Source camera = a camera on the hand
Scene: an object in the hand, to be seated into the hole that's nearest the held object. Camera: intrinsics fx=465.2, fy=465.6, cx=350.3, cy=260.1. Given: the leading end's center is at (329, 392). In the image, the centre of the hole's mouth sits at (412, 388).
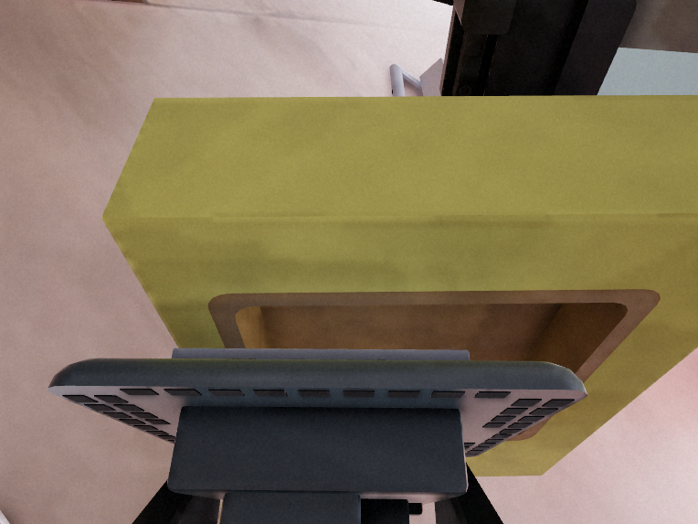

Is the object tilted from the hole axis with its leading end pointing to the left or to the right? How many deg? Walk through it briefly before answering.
Leading end at (329, 392)
20 mm back along its center line: (326, 489)
If it were straight, that would be at (328, 486)
The difference has a component of 3.4 px to the left
At about 4.82 px/mm, that's 3.4 / 4.82 = 0.7 mm
Its rear end leans asin(0.7 / 20) = 2° that way, so its leading end points to the right
=> 2° right
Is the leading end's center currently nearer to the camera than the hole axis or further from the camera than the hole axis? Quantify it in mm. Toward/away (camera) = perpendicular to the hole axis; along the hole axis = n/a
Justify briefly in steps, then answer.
Leading end at (329, 392), hole at (412, 388)
Gap along the axis ≈ 8.5 mm
Pushed straight in, it lands at (330, 359)
Its miss has a component of 32.3 px nearer to the camera
Scale that way ≈ 1.69 px/mm
Offset = 32.3 / 1.69 = 19.1 mm
=> 19.1 mm nearer
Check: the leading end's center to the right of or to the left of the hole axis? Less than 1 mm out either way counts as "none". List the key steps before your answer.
Leading end at (329, 392), hole at (412, 388)
Gap along the axis ≈ 8.5 mm
Pushed straight in, it lands at (330, 359)
Its miss has a component of 80.7 px to the left
Scale that way ≈ 3.89 px/mm
Offset = 80.7 / 3.89 = 20.7 mm
=> left
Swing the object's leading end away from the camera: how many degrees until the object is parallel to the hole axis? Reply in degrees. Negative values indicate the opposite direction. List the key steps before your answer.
Leading end at (329, 392)
20 mm back along its center line: (326, 489)
If it were straight, that would be at (328, 486)
The difference has a component of 4.2 px further from the camera
At about 1.27 px/mm, that's 4.2 / 1.27 = 3.3 mm
Its rear end leans asin(3.3 / 20) = 9° that way, so its leading end points nearer to the camera
=> 9
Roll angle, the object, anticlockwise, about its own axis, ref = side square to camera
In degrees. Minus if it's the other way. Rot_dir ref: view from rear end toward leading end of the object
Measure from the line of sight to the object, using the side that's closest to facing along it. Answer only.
3
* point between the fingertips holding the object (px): (326, 473)
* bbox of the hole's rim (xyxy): [230, 302, 636, 439]
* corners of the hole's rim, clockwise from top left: (230, 306), (636, 302), (520, 436), (278, 439)
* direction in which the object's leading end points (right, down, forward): [0.01, -0.87, 0.49]
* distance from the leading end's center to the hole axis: 28.2 mm
